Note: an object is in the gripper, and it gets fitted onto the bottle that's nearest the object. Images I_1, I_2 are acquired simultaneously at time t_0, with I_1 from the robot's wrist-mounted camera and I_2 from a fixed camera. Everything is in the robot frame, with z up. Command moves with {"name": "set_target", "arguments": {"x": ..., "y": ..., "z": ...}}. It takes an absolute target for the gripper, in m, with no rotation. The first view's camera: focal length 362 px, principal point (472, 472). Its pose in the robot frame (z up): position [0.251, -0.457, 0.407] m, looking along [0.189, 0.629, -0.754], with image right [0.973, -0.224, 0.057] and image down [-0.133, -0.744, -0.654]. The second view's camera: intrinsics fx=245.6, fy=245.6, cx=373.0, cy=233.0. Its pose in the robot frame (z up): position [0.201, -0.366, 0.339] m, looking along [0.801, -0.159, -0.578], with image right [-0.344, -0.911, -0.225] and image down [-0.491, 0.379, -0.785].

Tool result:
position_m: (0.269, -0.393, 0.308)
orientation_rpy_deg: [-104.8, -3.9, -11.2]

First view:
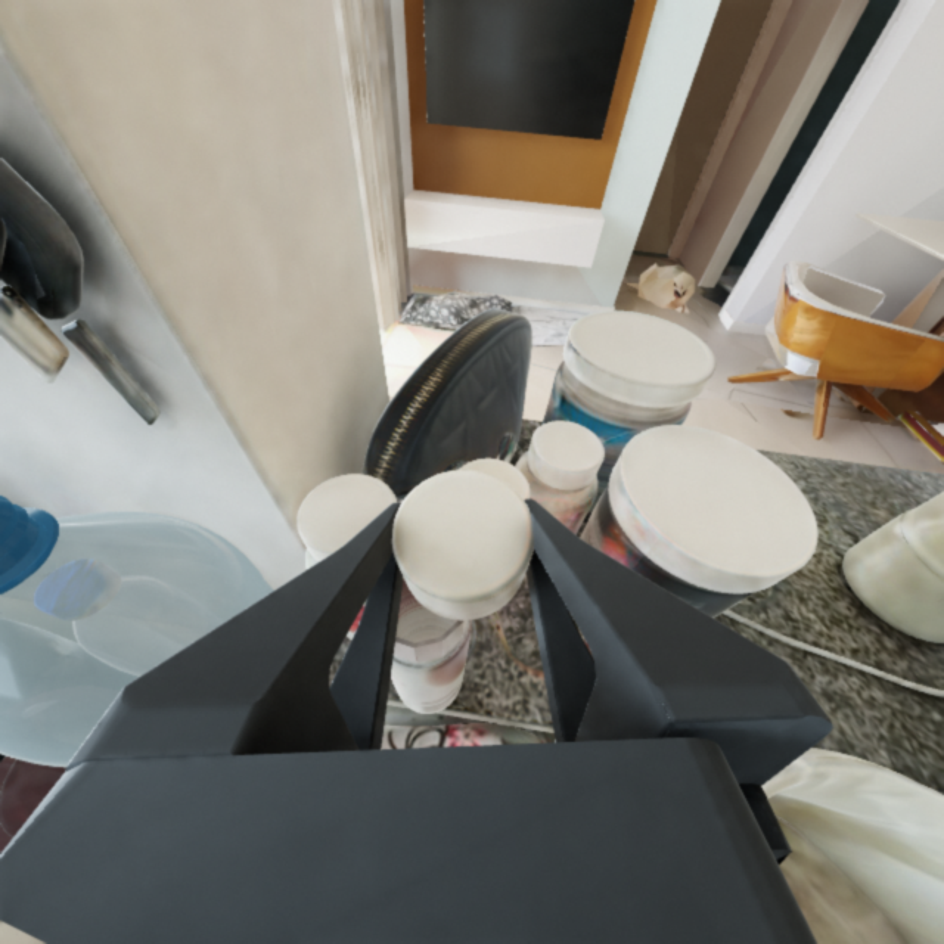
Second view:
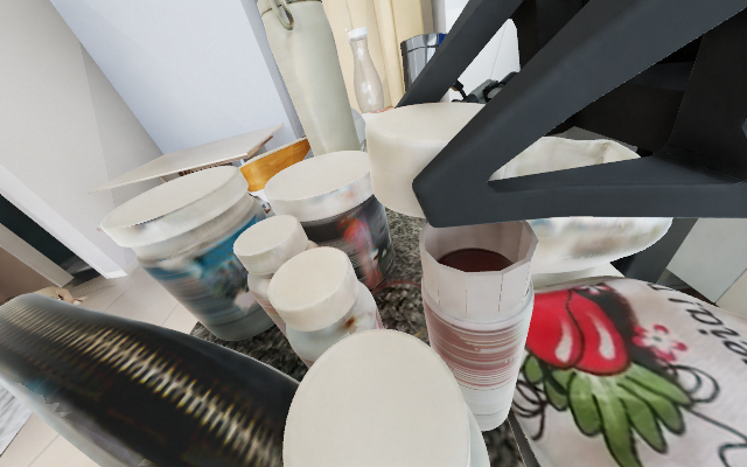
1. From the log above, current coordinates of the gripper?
(0.269, -0.393, 0.308)

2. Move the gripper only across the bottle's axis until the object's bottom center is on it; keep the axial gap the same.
{"name": "set_target", "arguments": {"x": 0.254, "y": -0.397, "z": 0.308}}

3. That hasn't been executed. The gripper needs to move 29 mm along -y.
{"name": "set_target", "arguments": {"x": 0.269, "y": -0.422, "z": 0.308}}

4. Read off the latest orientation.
[-104.8, -3.9, -11.2]
